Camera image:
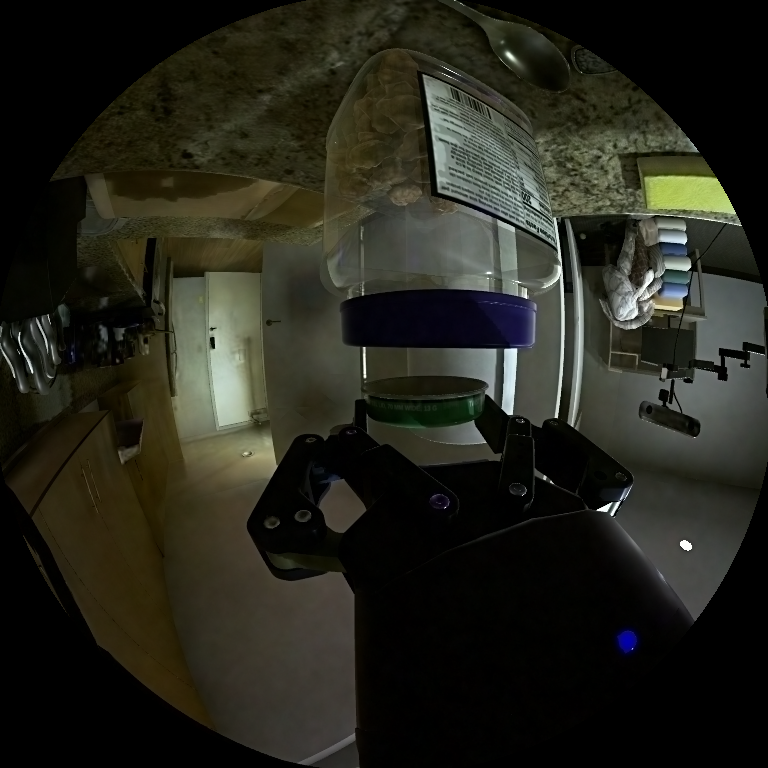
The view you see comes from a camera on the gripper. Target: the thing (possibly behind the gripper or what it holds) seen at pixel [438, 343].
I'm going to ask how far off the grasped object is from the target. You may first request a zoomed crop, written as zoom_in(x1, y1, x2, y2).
zoom_in(190, 140, 610, 560)
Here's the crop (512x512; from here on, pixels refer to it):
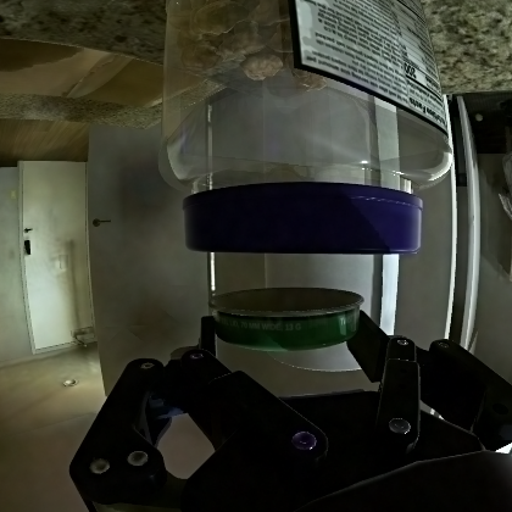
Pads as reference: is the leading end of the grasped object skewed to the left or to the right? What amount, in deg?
1° left
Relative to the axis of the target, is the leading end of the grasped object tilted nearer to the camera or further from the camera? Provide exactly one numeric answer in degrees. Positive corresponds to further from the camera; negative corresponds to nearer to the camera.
1
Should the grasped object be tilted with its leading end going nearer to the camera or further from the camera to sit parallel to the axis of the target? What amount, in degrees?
1° nearer
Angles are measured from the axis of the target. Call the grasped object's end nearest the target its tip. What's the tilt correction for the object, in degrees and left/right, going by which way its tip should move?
2° right
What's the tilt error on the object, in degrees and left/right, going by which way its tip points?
2° left
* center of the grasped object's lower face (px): (285,296)
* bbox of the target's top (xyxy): [187, 245, 418, 254]
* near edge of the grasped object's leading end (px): (282,312)
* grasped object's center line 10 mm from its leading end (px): (286,317)
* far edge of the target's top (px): (300,245)
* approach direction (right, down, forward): [-0.02, -0.98, -0.18]
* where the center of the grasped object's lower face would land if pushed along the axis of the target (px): (286,248)
